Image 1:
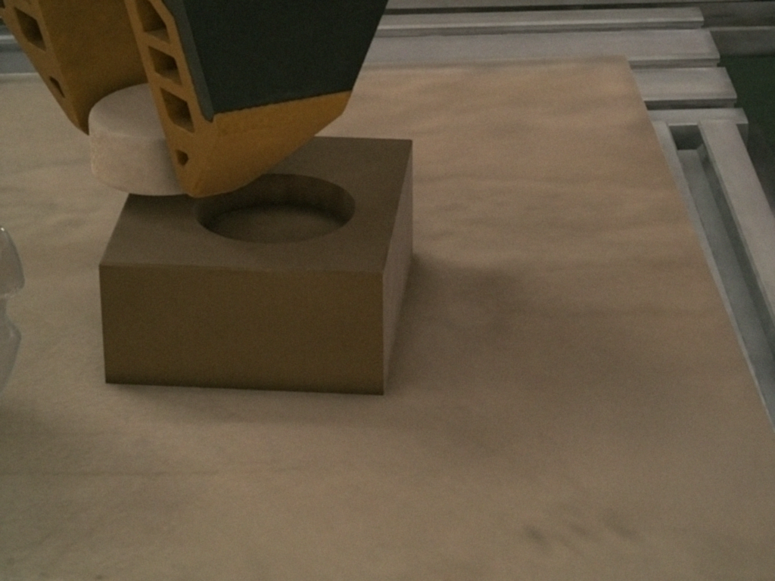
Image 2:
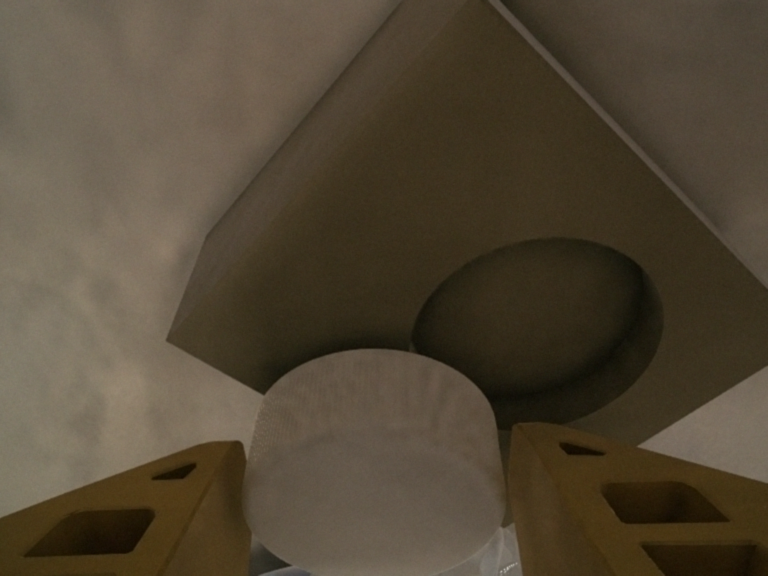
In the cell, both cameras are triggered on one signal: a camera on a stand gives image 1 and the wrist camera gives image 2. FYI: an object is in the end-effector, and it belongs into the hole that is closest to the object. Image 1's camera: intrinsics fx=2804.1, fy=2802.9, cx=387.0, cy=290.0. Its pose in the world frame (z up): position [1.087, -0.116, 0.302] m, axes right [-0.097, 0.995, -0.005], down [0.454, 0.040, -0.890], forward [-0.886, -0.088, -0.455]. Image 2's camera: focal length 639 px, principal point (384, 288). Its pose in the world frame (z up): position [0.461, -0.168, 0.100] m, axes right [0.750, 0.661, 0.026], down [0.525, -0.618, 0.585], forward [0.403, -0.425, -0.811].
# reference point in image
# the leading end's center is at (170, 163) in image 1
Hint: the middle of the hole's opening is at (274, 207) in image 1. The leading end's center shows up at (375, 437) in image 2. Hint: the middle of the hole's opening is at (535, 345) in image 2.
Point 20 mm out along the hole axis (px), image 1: (272, 126)
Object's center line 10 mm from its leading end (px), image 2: (374, 494)
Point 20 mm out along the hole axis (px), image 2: (571, 453)
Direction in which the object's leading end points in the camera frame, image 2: [0.00, -0.60, 0.80]
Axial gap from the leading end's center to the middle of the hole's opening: 6 mm
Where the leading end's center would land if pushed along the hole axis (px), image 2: (374, 408)
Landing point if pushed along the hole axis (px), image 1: (171, 186)

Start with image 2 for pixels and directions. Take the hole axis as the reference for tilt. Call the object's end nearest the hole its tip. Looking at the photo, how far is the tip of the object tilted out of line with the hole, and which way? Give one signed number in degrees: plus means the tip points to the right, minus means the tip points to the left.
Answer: 1.9°

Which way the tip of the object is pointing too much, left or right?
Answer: It points too much to the right.

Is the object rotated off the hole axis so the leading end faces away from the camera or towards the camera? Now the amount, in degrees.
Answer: Towards, 0.7 degrees

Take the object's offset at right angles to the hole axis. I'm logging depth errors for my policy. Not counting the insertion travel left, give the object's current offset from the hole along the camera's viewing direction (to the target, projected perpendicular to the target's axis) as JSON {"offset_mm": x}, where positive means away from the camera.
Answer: {"offset_mm": 8}

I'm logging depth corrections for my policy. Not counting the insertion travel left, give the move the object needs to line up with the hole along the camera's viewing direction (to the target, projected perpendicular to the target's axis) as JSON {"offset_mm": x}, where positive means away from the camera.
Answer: {"offset_mm": -8}
